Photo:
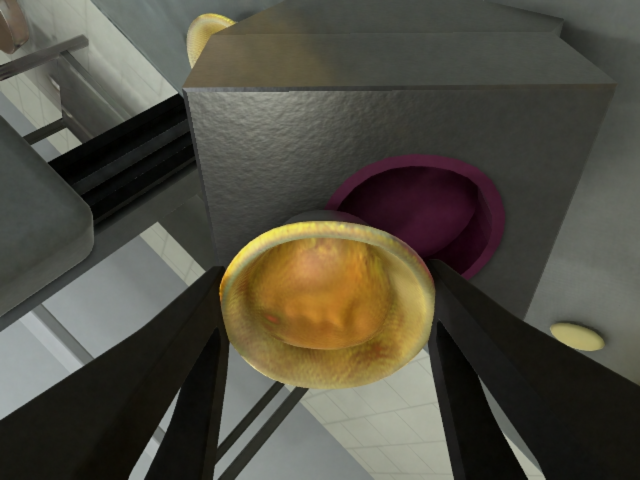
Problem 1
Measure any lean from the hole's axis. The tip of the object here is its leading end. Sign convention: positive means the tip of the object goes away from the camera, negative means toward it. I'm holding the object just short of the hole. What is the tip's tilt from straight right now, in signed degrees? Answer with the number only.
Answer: 5
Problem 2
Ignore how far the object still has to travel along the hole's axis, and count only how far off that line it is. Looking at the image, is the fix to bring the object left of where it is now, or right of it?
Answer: The fix is to bring it right.
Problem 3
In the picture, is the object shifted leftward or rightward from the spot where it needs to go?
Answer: It's shifted leftward.
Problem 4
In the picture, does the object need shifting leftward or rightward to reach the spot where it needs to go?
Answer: It needs shifting rightward.
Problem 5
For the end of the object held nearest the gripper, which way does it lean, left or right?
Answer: right
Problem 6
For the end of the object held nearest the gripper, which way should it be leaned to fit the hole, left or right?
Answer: left
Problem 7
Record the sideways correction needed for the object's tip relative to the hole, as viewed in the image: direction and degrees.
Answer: Right, 2°
